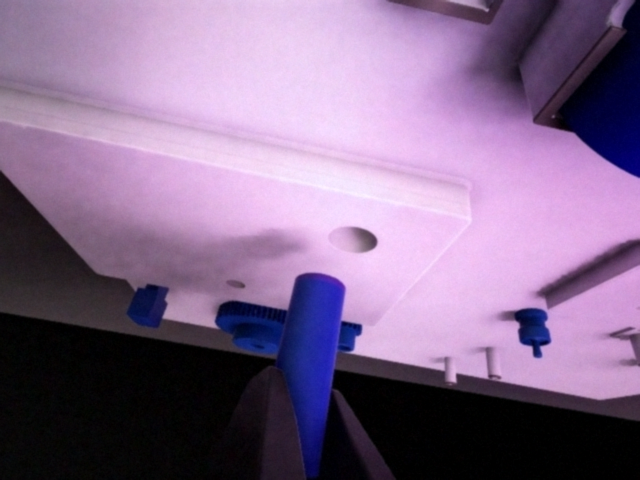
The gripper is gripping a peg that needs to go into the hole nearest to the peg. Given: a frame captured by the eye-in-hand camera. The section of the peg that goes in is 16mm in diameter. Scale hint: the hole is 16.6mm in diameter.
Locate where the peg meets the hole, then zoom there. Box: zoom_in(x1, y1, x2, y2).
zoom_in(180, 120, 530, 470)
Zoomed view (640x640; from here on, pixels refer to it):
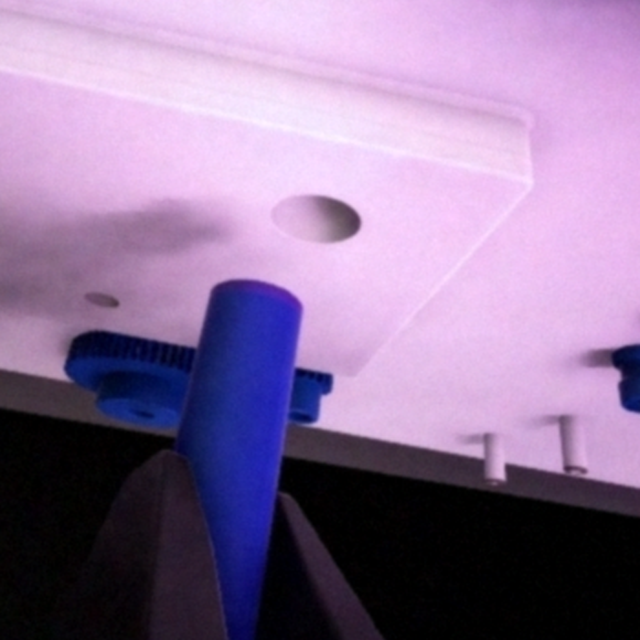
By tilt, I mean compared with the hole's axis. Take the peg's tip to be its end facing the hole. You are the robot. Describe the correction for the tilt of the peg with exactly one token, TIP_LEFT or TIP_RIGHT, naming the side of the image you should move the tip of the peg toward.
TIP_LEFT
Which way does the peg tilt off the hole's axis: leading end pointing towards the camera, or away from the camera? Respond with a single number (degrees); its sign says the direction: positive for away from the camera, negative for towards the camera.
-0.3
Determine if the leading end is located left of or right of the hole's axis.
left
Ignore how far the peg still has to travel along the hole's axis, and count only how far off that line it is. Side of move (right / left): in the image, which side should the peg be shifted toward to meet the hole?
Right
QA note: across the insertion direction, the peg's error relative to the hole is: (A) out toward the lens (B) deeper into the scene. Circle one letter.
A
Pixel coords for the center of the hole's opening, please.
[315, 221]
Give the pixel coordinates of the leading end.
[256, 299]
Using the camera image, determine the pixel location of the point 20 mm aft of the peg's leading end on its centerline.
[234, 417]
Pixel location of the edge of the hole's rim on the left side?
[270, 215]
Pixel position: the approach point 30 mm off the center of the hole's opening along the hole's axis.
[297, 375]
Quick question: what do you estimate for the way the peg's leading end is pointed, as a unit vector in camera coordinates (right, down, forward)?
[0.18, -0.84, 0.52]
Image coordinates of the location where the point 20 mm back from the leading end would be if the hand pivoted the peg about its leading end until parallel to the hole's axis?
[238, 418]
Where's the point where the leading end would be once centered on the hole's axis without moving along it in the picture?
[304, 313]
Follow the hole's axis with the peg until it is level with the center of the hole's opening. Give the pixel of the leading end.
[271, 207]
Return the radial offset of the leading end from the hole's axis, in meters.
0.0089
